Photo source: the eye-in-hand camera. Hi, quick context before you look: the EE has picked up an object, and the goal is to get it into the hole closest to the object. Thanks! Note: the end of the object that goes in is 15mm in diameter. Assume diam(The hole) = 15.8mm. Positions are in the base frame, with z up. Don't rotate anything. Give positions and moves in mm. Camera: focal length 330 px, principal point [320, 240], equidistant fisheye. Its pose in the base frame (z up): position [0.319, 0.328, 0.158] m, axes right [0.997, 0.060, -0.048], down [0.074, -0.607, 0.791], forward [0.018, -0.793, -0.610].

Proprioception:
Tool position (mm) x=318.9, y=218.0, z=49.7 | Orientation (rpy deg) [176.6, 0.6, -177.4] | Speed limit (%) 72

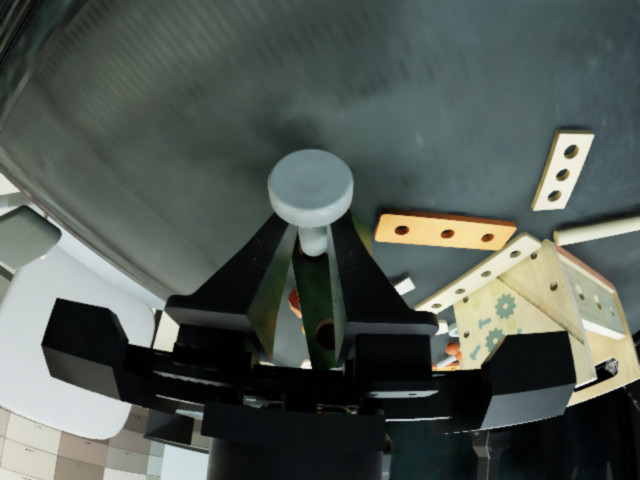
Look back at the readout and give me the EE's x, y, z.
x=318.9, y=218.0, z=49.7

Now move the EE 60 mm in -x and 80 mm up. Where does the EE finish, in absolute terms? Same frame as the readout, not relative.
x=258.9, y=218.0, z=129.7
